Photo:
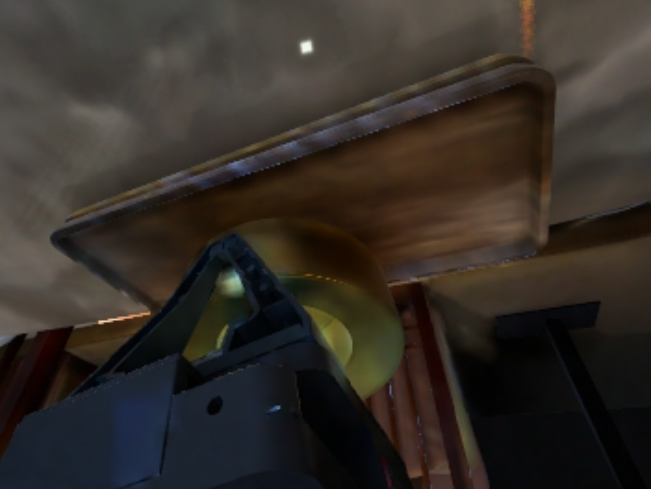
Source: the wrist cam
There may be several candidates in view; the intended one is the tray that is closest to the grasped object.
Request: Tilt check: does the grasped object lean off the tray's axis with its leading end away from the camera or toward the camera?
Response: away
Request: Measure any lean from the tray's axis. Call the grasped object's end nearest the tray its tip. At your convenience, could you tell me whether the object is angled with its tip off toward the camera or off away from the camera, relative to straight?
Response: Away
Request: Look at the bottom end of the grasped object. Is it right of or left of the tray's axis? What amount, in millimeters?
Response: left, 0.6 mm
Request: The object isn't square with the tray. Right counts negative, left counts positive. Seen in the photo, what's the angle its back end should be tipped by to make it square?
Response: 3°
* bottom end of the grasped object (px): (283, 298)
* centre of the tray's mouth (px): (286, 246)
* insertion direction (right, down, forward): [0.05, -0.73, 0.68]
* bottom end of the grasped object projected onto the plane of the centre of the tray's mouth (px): (285, 250)
